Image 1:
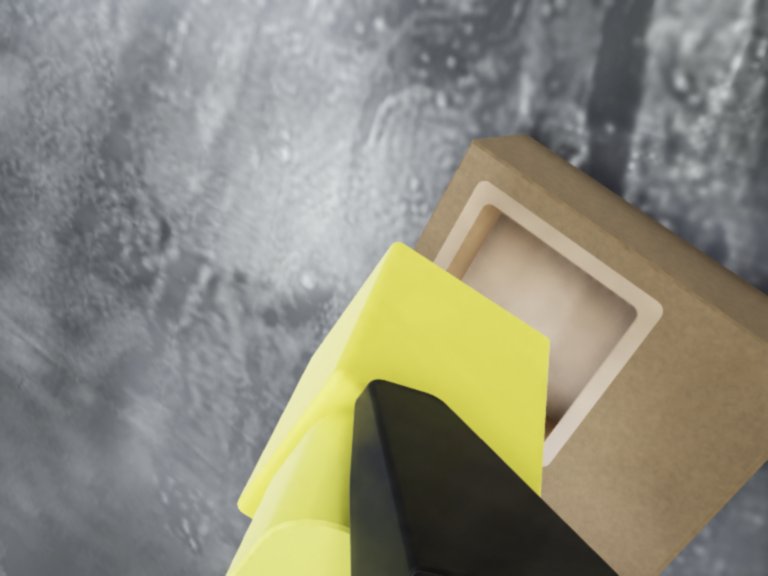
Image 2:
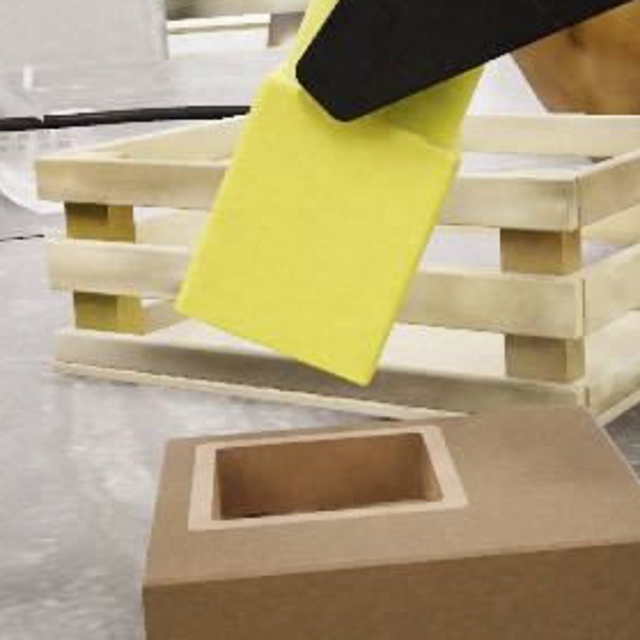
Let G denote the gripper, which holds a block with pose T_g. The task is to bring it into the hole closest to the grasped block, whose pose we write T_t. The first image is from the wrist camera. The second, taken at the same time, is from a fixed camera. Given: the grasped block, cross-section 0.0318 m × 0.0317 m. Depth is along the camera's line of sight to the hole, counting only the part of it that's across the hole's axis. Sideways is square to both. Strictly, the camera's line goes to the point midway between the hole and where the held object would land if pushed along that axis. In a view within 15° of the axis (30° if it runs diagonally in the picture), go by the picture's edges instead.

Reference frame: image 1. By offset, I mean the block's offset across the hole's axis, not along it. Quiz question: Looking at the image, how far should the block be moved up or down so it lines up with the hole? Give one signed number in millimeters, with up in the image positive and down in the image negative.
-3.9 mm
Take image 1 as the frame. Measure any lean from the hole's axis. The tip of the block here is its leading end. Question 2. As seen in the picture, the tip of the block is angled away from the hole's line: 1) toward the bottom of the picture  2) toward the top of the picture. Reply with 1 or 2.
2
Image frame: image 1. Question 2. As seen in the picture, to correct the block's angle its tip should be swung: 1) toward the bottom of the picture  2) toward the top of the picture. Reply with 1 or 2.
1
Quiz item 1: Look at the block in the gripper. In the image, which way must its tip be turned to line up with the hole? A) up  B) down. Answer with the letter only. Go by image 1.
B
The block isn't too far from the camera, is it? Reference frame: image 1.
Yes, it is.
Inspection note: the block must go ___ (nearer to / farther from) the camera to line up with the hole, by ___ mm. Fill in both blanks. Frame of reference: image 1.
Nearer to, 3.8 mm
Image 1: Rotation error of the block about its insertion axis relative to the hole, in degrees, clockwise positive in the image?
+7
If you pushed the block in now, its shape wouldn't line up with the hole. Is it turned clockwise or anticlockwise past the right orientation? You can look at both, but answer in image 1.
It's turned clockwise past it.
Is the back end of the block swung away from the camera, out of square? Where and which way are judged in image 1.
No
